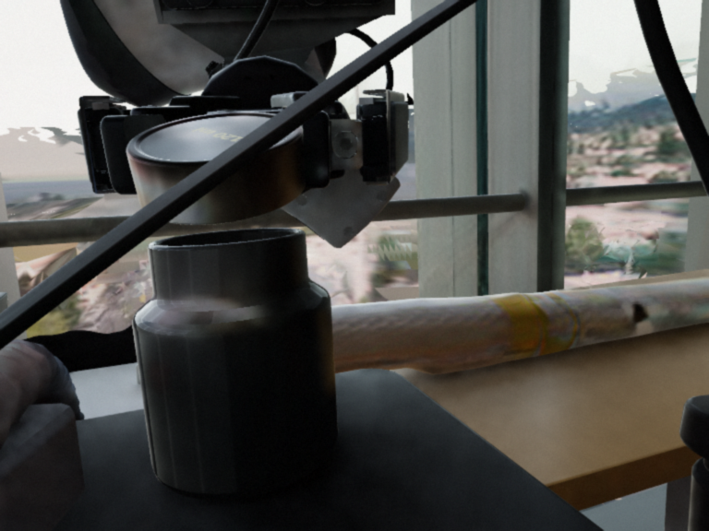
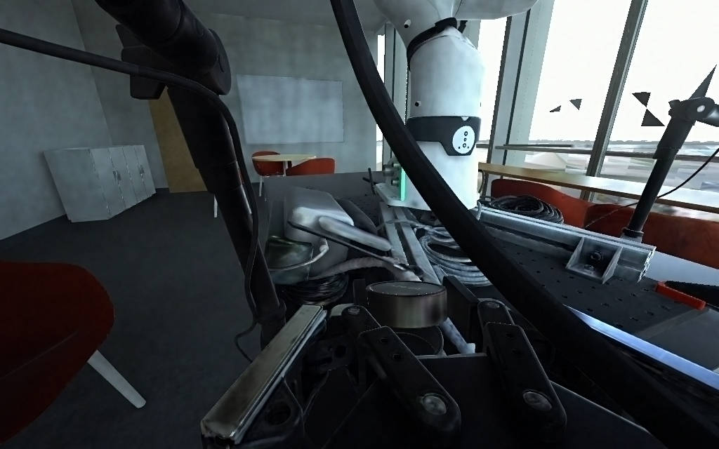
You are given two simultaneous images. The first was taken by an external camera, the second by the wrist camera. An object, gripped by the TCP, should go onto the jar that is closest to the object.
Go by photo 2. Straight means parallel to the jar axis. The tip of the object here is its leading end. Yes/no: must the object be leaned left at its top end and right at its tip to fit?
no
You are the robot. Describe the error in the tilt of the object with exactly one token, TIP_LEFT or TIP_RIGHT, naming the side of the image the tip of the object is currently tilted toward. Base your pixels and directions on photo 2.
TIP_RIGHT
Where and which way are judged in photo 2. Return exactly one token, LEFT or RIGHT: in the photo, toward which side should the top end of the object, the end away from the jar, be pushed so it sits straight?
RIGHT
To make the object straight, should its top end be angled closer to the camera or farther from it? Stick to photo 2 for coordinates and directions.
It should be angled closer to the camera.
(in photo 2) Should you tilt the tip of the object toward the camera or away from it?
away
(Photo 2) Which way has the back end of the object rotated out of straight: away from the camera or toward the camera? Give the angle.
Away from the camera, 21°
